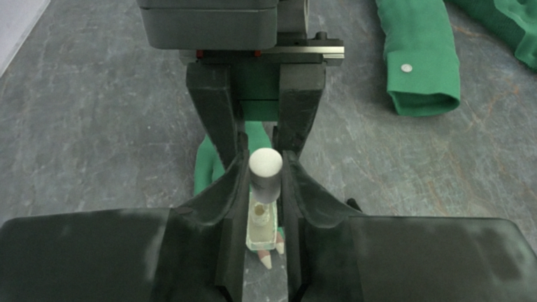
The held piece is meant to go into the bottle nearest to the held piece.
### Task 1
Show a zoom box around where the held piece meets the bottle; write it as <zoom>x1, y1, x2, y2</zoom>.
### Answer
<zoom>220, 170, 320, 270</zoom>
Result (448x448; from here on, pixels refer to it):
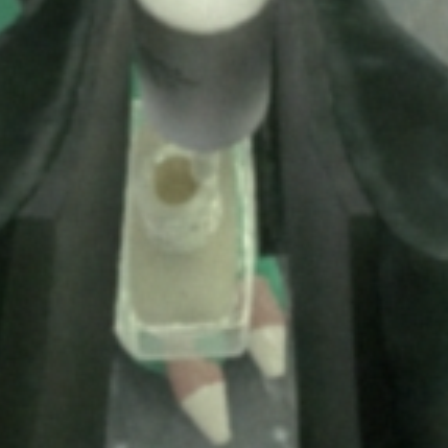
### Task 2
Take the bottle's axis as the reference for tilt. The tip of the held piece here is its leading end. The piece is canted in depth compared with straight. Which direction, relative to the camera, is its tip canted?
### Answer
Toward the camera
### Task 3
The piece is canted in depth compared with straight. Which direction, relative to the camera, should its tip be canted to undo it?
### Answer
Away from the camera
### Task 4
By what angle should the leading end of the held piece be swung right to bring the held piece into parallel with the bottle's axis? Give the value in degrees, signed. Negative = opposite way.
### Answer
1
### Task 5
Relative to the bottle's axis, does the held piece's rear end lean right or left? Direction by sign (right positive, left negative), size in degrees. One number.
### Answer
1
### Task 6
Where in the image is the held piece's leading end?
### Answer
(205, 175)
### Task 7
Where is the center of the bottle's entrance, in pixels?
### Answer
(175, 179)
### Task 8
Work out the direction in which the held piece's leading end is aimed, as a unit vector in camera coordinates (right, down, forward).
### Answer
[0.00, 0.53, 0.85]
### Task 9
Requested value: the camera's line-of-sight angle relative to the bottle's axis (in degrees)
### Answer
18 degrees
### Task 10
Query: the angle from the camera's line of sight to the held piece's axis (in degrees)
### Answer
21 degrees
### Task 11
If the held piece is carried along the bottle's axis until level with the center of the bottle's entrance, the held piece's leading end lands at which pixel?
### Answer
(205, 179)
